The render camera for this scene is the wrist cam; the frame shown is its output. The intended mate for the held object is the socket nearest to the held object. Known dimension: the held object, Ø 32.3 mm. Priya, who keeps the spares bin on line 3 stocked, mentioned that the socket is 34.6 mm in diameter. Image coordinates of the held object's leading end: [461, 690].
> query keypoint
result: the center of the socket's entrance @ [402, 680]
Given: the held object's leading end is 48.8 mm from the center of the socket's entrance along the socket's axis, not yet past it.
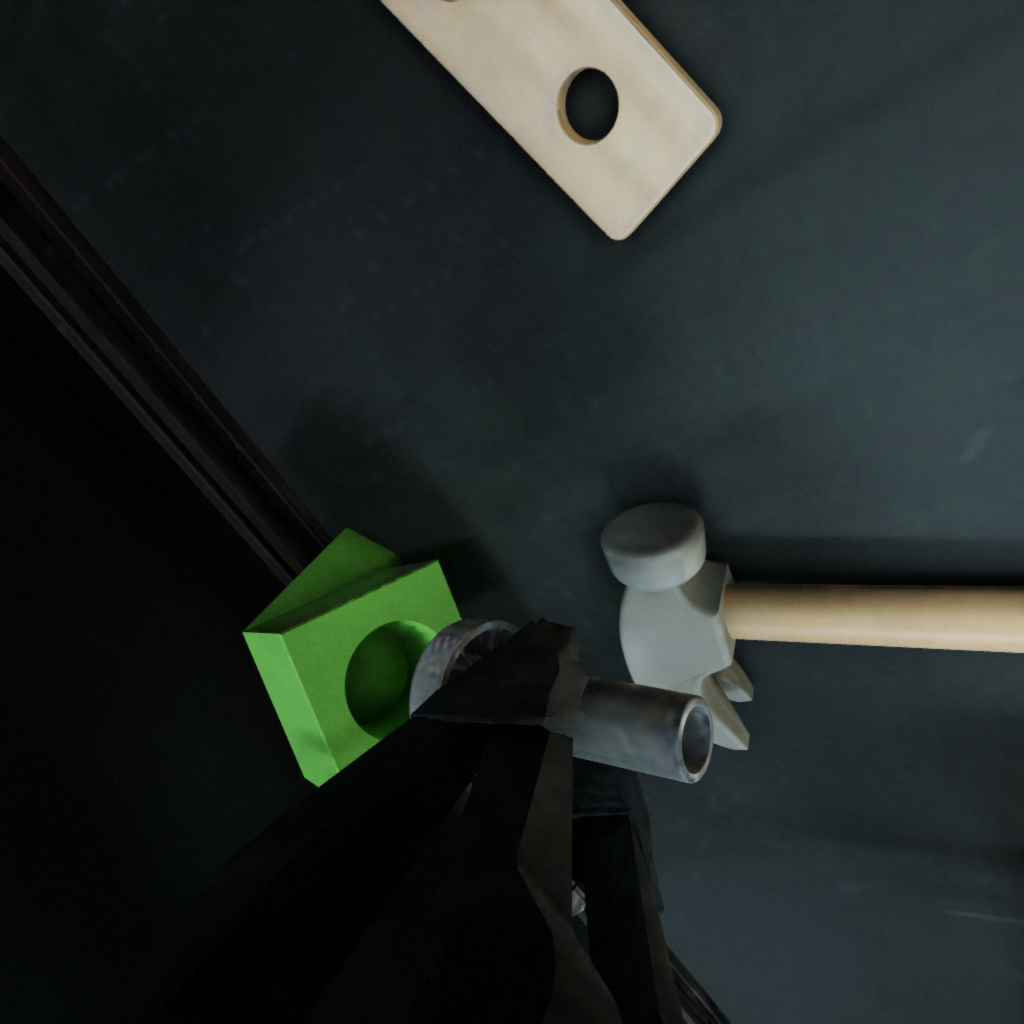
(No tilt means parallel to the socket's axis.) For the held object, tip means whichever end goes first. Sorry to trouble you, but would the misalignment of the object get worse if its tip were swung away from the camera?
No
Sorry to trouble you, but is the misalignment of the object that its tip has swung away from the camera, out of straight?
No
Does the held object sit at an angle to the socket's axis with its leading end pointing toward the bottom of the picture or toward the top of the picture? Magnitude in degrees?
1.3 deg up
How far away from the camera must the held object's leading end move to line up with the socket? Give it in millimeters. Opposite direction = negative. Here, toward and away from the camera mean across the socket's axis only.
8.1
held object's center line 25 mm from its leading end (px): [549, 708]
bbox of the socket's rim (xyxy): [345, 620, 453, 742]
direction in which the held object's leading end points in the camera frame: [-0.75, 0.04, 0.66]
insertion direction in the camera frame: [-0.56, 0.15, 0.81]
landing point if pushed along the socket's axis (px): [376, 675]
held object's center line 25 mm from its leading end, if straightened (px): [526, 701]
